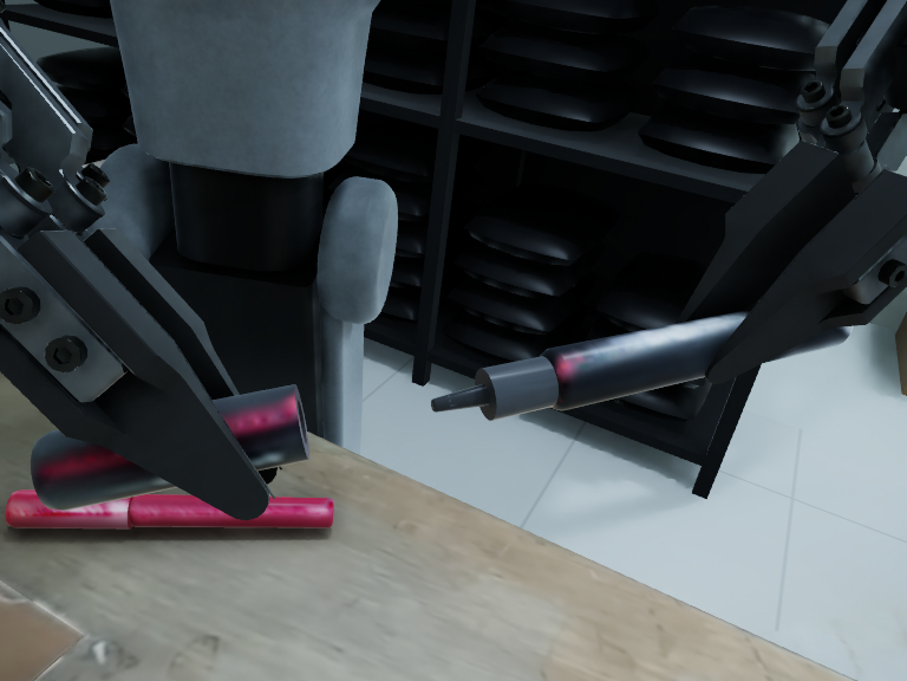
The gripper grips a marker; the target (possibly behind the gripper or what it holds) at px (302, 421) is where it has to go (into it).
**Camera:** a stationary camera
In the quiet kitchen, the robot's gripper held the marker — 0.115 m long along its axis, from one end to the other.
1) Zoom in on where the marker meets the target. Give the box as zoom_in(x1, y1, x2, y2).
zoom_in(270, 290, 610, 630)
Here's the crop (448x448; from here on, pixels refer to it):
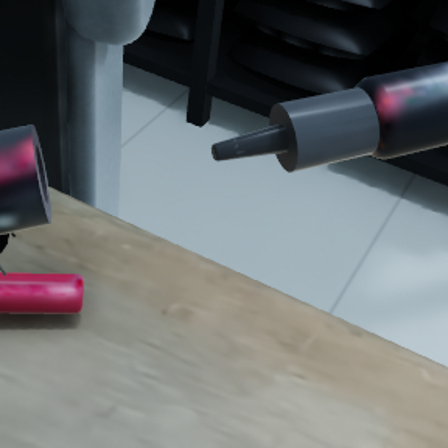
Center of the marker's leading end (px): (213, 152)
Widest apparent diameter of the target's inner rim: 60 px
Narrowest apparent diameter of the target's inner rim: 5 px
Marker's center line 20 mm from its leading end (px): (324, 129)
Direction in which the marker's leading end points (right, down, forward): [-0.93, 0.17, -0.33]
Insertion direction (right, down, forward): [-0.97, 0.18, -0.14]
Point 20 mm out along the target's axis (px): (171, 148)
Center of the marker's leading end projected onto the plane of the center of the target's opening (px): (47, 186)
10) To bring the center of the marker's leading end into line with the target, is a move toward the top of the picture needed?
Yes
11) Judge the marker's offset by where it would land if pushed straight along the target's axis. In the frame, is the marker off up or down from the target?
down
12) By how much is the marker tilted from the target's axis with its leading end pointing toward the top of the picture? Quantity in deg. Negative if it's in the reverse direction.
-1
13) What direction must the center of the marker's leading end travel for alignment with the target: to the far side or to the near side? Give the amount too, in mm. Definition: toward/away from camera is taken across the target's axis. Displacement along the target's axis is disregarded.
Can't tell exactly from this view: somewhere between 15.0 mm to the near side and 3.0 mm to the near side. I'd look again from closer, or from another side.
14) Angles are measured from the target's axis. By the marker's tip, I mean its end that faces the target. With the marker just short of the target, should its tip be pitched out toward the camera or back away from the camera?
Back away from the camera
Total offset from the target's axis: 6.9 mm
